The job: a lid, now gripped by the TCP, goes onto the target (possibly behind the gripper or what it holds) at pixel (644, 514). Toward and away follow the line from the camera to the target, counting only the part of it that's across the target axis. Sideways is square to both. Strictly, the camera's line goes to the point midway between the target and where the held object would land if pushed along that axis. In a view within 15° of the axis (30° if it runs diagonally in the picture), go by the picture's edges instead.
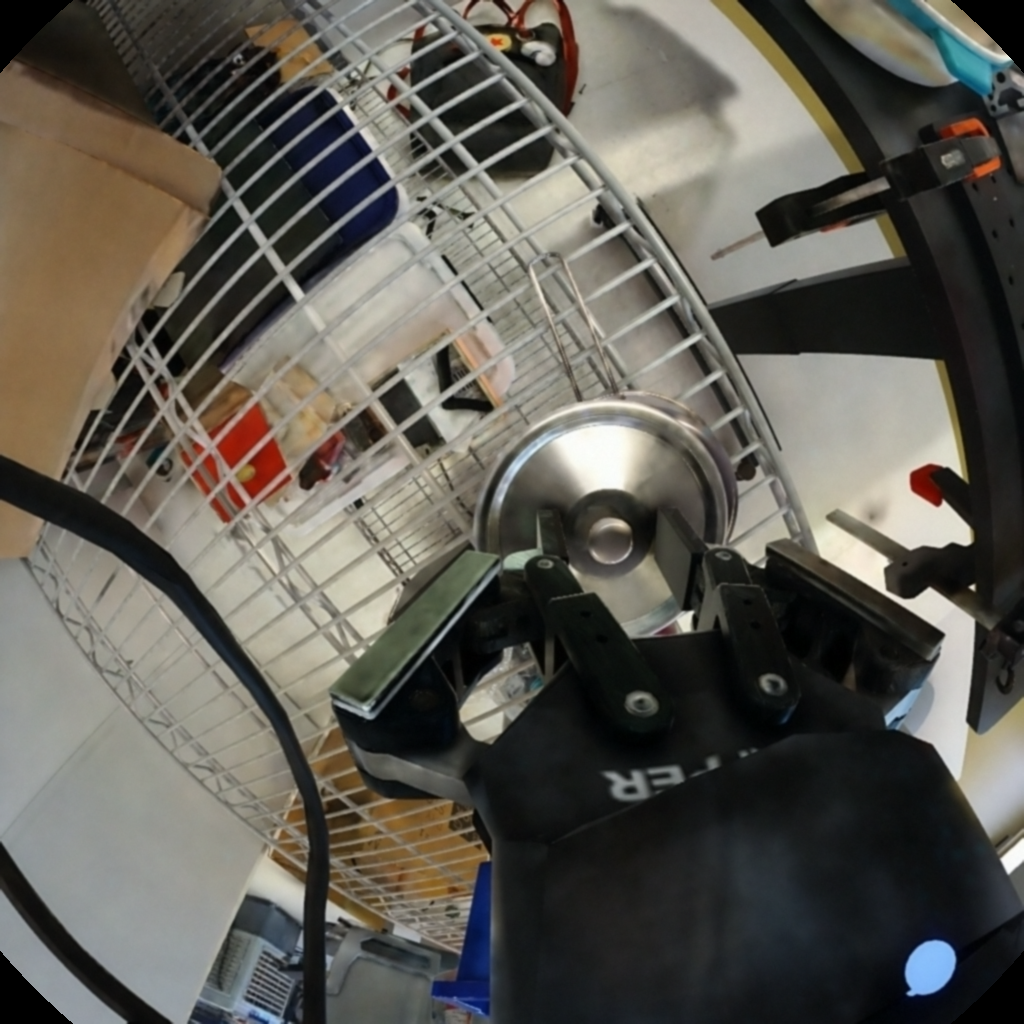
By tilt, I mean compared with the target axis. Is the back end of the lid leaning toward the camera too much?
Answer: Yes

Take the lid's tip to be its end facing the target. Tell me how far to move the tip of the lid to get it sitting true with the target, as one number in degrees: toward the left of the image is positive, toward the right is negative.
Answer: -3°

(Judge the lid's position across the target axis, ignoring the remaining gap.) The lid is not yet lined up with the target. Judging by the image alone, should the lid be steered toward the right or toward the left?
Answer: Toward the right

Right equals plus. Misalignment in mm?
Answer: -17 mm
